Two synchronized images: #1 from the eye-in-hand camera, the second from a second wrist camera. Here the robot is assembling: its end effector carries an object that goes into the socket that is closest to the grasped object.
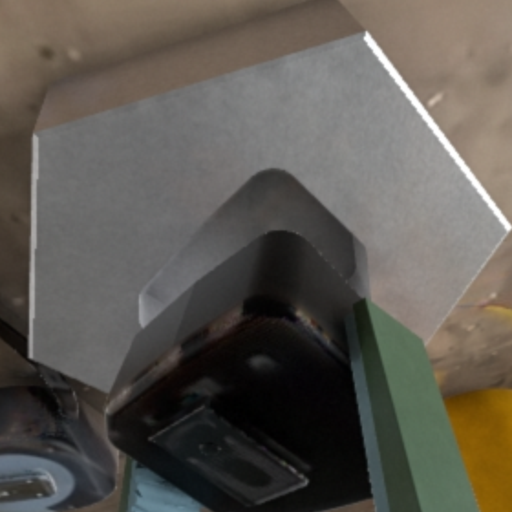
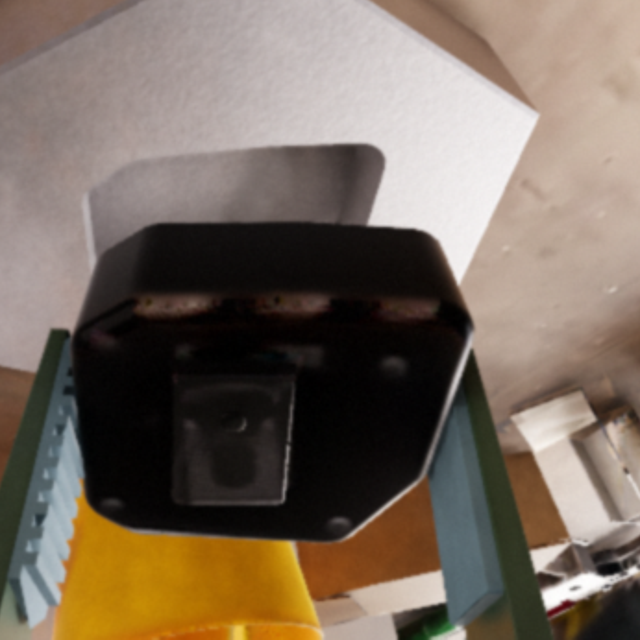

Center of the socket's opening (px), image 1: [261, 296]
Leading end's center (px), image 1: [269, 364]
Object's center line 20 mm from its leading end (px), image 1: [259, 420]
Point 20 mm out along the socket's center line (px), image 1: [270, 338]
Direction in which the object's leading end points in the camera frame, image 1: [0.16, -0.67, 0.73]
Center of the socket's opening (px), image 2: [231, 249]
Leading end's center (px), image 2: [259, 342]
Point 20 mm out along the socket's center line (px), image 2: [242, 307]
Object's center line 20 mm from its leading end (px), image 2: [259, 407]
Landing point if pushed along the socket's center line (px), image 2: [238, 234]
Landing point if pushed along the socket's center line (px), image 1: [252, 285]
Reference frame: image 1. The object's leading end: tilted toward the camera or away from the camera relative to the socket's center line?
Away
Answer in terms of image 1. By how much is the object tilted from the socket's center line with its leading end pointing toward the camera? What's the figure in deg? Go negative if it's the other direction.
-5
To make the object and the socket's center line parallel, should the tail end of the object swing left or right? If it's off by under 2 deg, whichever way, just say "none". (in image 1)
Right
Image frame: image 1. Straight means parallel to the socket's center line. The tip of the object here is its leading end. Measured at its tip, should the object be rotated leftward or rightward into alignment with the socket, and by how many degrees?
Leftward, 16°
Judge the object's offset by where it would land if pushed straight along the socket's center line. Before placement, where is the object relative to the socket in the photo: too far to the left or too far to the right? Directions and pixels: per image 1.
It's too far to the left.
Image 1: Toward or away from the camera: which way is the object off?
Toward the camera
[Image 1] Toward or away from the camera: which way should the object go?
Away from the camera
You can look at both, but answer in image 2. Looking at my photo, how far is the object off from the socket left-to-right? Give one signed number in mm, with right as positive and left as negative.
+2.6 mm
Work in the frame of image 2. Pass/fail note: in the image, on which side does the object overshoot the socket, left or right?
Right
